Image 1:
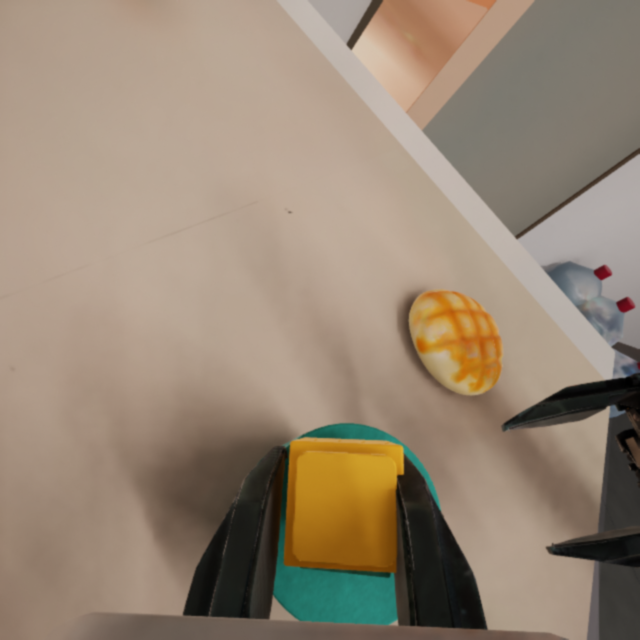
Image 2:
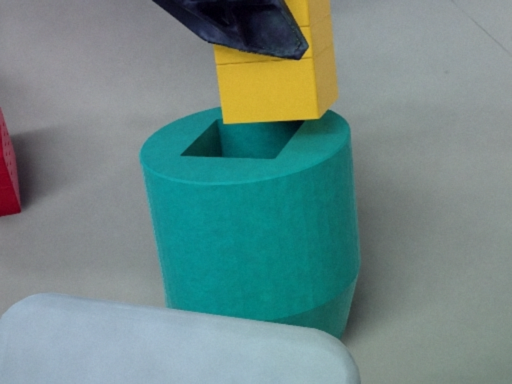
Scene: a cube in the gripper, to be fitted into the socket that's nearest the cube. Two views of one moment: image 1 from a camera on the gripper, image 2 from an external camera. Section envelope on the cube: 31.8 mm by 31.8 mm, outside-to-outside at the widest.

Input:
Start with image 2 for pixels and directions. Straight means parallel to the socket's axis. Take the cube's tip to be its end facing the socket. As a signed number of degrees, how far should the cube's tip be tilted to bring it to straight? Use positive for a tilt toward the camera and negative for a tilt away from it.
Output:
-8.5°
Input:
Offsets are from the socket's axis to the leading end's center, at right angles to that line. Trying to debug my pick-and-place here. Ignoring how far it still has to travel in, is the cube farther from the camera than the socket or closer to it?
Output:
Closer
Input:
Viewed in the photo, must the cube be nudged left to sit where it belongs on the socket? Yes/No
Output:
Yes
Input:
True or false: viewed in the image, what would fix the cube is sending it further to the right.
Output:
False
